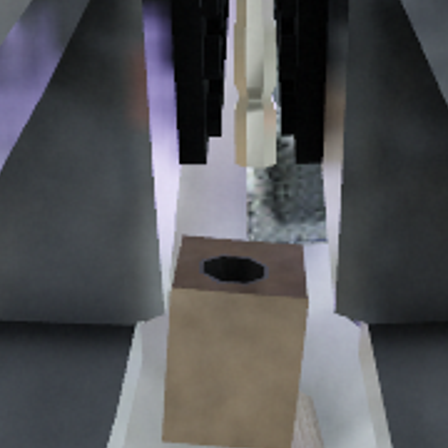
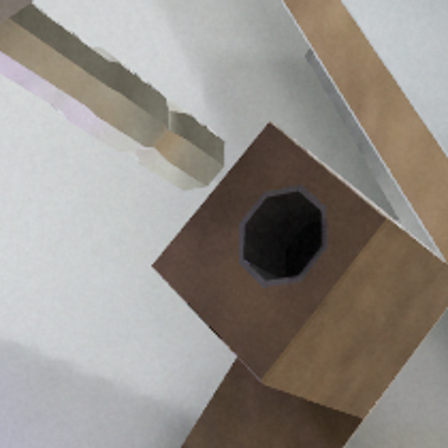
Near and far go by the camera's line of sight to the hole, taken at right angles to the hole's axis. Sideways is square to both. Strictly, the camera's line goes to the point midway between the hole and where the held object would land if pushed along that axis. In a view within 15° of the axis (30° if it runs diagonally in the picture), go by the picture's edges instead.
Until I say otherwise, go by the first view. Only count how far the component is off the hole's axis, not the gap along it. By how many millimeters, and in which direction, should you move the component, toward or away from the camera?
1.6 mm away from the camera

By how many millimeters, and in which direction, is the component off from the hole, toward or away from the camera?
1.6 mm toward the camera

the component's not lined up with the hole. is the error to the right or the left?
to the right

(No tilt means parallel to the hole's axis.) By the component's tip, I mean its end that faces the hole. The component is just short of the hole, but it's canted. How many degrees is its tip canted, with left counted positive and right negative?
-5°

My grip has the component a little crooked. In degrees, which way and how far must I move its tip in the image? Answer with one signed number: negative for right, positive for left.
5°
